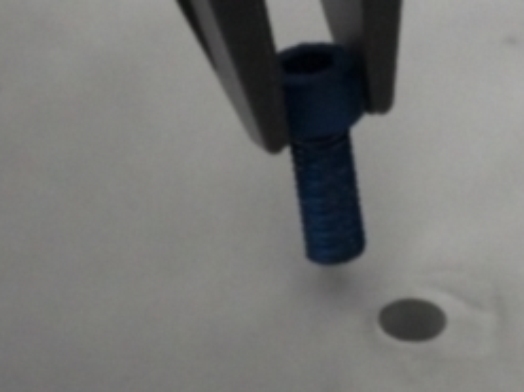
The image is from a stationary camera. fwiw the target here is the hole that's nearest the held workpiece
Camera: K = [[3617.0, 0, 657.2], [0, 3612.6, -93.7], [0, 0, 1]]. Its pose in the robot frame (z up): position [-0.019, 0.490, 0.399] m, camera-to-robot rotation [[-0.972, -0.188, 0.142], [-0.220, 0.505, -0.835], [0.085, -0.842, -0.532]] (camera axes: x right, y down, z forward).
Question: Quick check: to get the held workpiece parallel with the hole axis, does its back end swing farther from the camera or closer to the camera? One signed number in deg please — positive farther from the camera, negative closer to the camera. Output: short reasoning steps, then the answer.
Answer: Bottom at (336,251)
20 mm back along its center line: (317,118)
If it were straight, that would be at (342,130)
The difference has a component of 13.6 px farther from the camera
At about 4.5 px/mm, that's 13.6 / 4.5 = 3.0 mm
Its back end leans asin(3.0 / 20) = 9° that way, so its bottom points closer to the camera
Answer: -9
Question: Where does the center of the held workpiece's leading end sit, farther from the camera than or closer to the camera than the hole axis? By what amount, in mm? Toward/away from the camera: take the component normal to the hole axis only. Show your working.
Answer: Bottom at (336,251), hole at (412,319)
Gap along the axis ≈ 4.6 mm
Pushed straight in, it lands at (335,279)
Its miss has a component of 36.5 px farther from the camera
Scale that way ≈ 4.72 px/mm
Offset = 36.5 / 4.72 = 7.7 mm
Answer: farther, 7.7 mm
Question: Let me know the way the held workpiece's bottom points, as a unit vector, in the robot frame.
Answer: [-0.20, 0.10, -0.97]
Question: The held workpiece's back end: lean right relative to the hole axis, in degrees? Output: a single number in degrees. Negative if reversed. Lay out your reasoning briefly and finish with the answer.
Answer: Bottom at (336,251)
20 mm back along its center line: (317,118)
If it were straight, that would be at (342,130)
The difference has a component of 26.2 px left
At about 7.69 px/mm, that's 26.2 / 7.69 = 3.4 mm
Its back end leans asin(3.4 / 20) = 10° that way, so its bottom points right
Answer: -10
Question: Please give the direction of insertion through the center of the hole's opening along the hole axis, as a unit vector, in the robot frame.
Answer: [0.00, 0.00, -1.00]
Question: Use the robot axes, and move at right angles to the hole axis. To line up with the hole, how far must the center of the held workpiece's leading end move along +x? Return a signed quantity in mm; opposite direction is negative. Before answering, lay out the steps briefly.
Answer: Move right ≈ 10.5 mm, along [-0.97, -0.25, 0.00]
Move farther from the camera ≈ -7.7 mm, along [0.25, -0.97, 0.00]
x: 10.5 × -0.97 + -7.7 × 0.25 = -12.1 mm
Answer: -12.1
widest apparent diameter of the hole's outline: 67 px
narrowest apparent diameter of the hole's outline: 42 px
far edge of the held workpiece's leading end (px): (338,236)
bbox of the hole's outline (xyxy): [378, 298, 446, 340]
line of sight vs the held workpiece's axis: 61°
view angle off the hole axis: 51°
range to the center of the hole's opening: 48.3 cm
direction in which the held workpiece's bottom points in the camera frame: [0.09, 0.91, 0.40]
